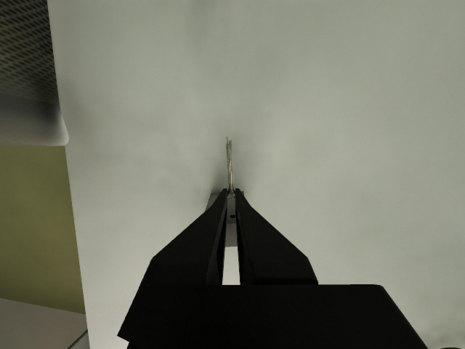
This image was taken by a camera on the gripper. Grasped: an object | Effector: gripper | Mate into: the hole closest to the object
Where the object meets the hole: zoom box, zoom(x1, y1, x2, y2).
zoom(190, 150, 290, 250)
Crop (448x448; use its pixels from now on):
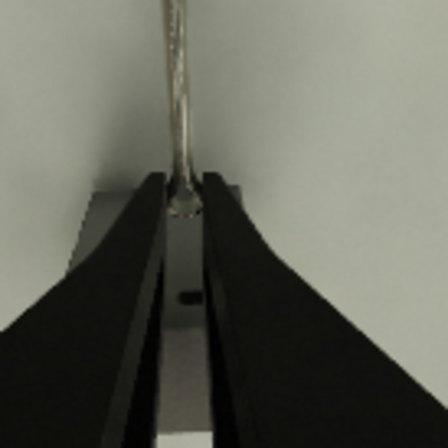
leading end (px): [185, 214]
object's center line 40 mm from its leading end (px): [175, 19]
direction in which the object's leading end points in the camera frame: [0.03, 0.85, 0.53]
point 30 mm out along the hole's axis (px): [191, 158]
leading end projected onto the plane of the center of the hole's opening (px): [190, 302]
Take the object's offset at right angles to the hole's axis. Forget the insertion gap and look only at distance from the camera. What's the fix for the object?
Move it away from the camera.
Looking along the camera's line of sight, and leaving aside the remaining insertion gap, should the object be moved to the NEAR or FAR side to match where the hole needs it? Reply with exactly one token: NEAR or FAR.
FAR
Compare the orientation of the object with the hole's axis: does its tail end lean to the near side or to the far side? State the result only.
near side
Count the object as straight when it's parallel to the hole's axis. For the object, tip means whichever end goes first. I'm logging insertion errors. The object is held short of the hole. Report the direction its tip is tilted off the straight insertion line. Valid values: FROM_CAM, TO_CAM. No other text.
FROM_CAM
